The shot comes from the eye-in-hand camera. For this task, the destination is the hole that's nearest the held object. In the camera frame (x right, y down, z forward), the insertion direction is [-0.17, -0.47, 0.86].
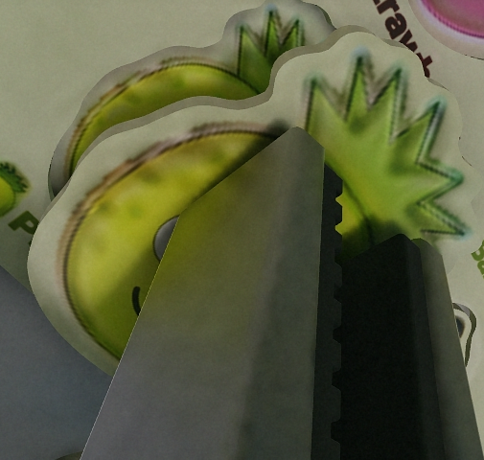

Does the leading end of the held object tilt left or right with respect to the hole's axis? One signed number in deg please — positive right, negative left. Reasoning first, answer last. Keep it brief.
Leading end at (257, 240)
10 mm back along its center line: (265, 284)
If it were straight, that would be at (272, 279)
The difference has a component of 7.7 px left
At about 7.9 px/mm, that's 7.7 / 7.9 = 1.0 mm
Its rear end leans asin(1.0 / 10) = 6° that way, so its leading end points right
Final answer: +6
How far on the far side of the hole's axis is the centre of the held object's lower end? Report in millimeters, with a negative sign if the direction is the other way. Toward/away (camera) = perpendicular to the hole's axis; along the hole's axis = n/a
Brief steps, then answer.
Leading end at (257, 240), hole at (225, 169)
Gap along the axis ≈ 28.8 mm
Pushed straight in, it lands at (228, 165)
Its miss has a component of 2.6 px towards the camera
Scale that way ≈ 4.93 px/mm
Offset = 2.6 / 4.93 = 0.5 mm
Final answer: -0.5
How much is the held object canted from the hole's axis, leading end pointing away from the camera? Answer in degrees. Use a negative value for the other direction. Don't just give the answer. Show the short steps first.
If it were straight, the held object would be seen about 32° from end-on
It's seen about 35° from end-on
Its rear end leans 35 - 32 = 3° away from the camera, so its leading end points towards the camera
Final answer: -3
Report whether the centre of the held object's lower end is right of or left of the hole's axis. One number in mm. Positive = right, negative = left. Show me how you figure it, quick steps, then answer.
Leading end at (257, 240), hole at (225, 169)
Gap along the axis ≈ 28.8 mm
Pushed straight in, it lands at (228, 165)
Its miss has a component of 3.4 px right
Scale that way ≈ 5.33 px/mm
Offset = 3.4 / 5.33 = 0.6 mm
Final answer: +0.6
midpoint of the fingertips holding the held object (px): (307, 254)
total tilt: 6 deg
